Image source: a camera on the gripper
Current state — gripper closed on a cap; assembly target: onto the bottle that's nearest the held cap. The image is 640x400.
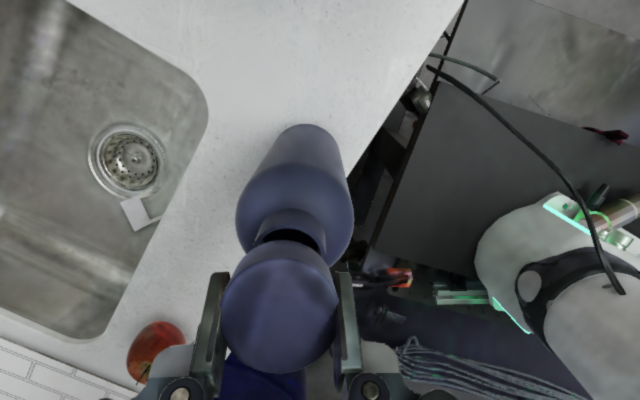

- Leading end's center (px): x=282, y=288
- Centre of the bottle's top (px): x=288, y=258
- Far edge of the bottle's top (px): x=282, y=290
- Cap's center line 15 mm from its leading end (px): x=281, y=303
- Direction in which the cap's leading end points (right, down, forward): [-0.07, -0.13, 0.99]
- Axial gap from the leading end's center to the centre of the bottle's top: 25 mm
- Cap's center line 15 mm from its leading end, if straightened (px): x=278, y=310
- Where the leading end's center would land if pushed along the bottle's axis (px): x=287, y=259

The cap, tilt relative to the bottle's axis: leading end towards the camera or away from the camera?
Away

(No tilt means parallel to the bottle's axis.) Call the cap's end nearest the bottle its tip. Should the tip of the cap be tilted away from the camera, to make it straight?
No

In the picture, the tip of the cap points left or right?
left

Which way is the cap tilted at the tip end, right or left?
Left

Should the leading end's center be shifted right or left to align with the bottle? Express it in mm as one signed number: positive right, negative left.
0
